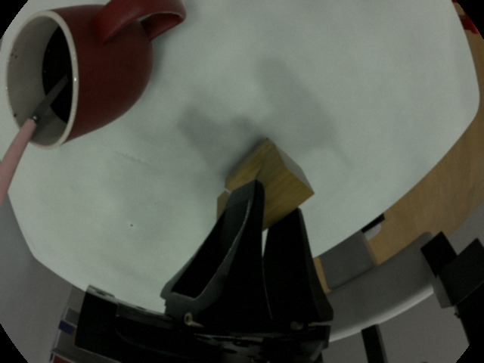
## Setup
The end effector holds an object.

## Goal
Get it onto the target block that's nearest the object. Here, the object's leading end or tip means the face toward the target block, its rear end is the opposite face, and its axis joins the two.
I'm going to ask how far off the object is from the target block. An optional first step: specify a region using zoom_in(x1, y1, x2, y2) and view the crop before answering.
zoom_in(200, 100, 360, 260)
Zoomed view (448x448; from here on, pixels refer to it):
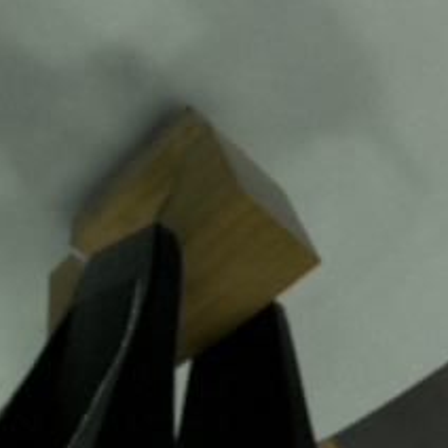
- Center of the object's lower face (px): (163, 233)
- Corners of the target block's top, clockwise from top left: (66, 245), (194, 121), (258, 177), (131, 287)
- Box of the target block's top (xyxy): [66, 121, 258, 287]
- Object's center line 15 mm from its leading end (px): (172, 273)
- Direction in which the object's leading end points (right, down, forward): [-0.08, -0.61, 0.79]
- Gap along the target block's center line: 29 mm
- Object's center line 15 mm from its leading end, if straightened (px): (168, 272)
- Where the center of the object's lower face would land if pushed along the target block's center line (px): (155, 175)
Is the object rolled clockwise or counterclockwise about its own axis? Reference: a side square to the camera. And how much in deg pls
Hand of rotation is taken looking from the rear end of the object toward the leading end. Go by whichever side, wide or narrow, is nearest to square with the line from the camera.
35.1° counterclockwise
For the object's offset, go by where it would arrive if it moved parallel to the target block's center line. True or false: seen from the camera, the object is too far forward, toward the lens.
True
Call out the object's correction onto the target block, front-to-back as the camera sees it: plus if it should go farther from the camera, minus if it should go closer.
+14 mm
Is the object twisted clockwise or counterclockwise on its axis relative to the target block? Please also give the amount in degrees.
1.2° clockwise
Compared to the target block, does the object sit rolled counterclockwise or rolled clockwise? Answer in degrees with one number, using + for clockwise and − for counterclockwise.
1.2
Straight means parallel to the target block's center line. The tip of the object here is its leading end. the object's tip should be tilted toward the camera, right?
no
